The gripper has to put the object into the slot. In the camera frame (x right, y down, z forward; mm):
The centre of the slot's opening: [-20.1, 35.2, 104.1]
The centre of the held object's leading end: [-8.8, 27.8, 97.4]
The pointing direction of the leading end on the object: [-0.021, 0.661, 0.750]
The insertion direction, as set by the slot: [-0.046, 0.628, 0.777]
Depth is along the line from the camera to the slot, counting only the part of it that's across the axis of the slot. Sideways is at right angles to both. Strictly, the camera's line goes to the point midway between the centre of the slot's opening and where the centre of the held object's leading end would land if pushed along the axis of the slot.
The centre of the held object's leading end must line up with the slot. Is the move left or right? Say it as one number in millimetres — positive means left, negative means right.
11.0
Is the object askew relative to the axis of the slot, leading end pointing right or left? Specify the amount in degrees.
right, 1 degree
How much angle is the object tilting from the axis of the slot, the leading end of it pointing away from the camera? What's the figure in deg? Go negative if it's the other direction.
-3
